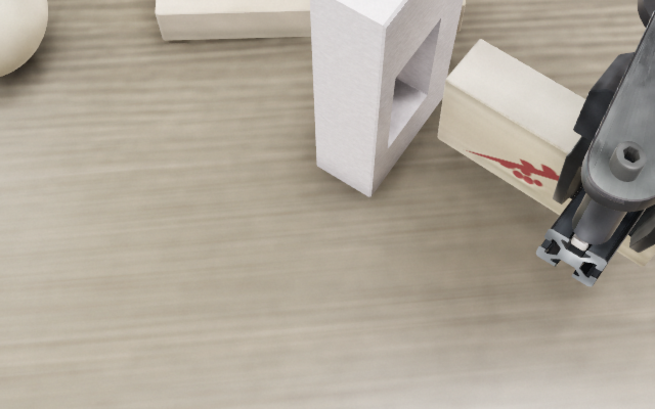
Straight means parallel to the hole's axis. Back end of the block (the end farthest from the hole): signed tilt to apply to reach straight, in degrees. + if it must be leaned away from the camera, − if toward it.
3°

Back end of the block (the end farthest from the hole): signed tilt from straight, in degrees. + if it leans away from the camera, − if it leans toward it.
-3°

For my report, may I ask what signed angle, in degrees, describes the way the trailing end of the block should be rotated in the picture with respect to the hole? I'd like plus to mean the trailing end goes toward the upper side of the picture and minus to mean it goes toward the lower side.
+2°

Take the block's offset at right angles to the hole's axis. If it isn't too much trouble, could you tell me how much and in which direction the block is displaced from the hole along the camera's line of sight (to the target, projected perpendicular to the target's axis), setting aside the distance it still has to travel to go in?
6.4 mm away from the camera

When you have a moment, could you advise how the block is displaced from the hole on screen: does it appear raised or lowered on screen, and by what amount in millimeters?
Raised, 4.6 mm

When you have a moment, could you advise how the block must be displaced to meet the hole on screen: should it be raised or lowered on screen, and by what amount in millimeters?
Lowered, 4.6 mm
